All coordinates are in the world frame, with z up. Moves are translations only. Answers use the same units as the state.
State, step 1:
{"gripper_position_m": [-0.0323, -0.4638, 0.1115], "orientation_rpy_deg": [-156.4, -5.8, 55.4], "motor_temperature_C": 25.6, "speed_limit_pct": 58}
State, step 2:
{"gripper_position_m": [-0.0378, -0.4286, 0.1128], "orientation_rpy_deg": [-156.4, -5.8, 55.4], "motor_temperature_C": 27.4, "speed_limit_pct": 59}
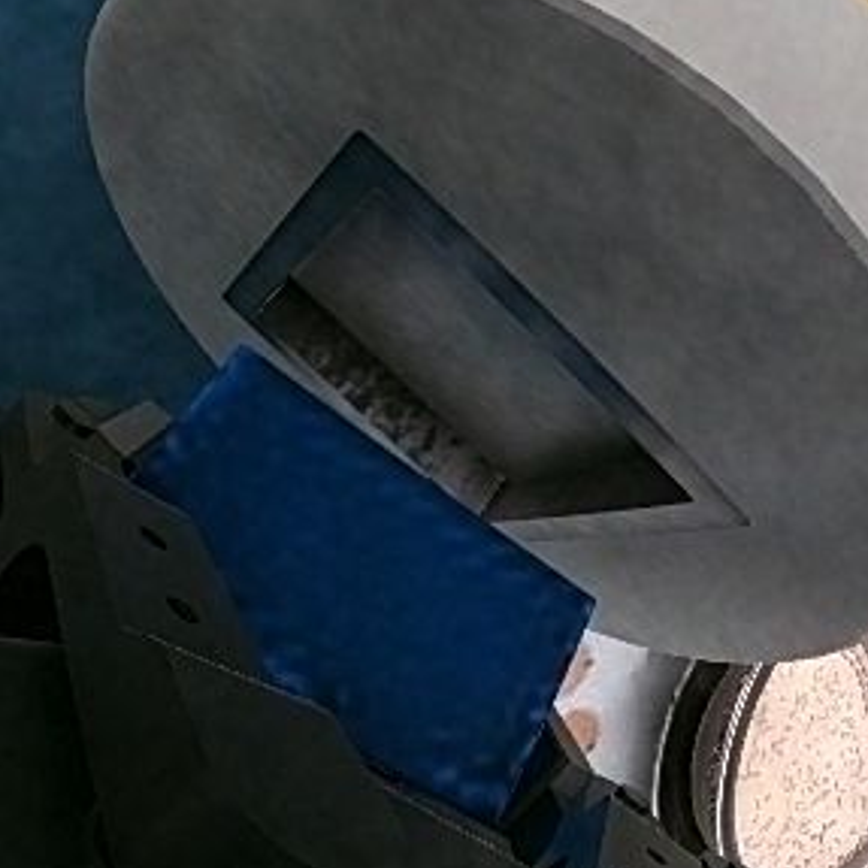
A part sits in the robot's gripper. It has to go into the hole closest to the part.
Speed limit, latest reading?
59%

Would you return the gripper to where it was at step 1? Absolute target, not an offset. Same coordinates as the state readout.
[-0.0323, -0.4638, 0.1115]
